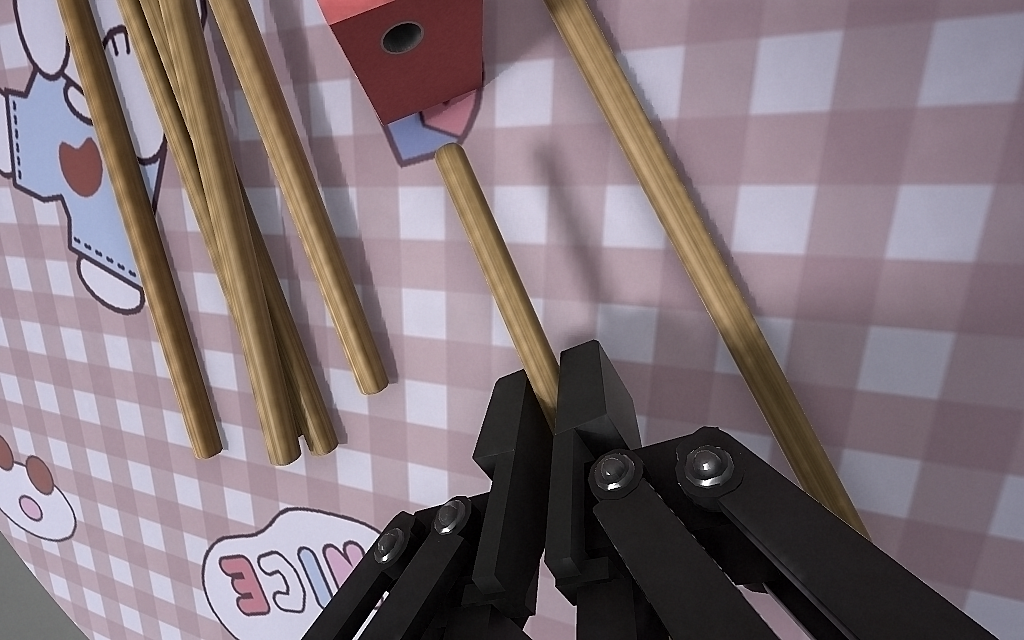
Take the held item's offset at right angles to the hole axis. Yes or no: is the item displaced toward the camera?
No
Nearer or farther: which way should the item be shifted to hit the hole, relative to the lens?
Nearer
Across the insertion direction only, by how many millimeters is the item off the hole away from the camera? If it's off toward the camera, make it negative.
+3.3 mm
